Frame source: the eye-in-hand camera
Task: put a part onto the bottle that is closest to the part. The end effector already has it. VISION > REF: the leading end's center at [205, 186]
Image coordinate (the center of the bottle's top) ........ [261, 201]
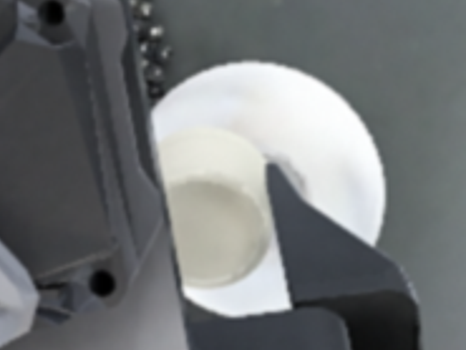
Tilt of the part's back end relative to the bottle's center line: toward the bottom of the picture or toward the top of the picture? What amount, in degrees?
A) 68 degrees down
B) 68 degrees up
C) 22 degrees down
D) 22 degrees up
C
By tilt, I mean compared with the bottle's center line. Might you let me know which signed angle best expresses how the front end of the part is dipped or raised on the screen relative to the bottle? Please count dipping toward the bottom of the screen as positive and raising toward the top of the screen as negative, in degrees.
-22°
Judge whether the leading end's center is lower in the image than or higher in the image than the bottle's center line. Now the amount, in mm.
higher, 5.4 mm
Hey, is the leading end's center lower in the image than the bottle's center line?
no
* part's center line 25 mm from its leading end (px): [201, 233]
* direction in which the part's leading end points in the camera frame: [0.05, -0.29, 0.95]
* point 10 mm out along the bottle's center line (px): [263, 205]
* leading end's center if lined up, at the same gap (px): [263, 205]
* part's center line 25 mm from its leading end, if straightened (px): [202, 197]
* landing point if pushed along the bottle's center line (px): [207, 183]
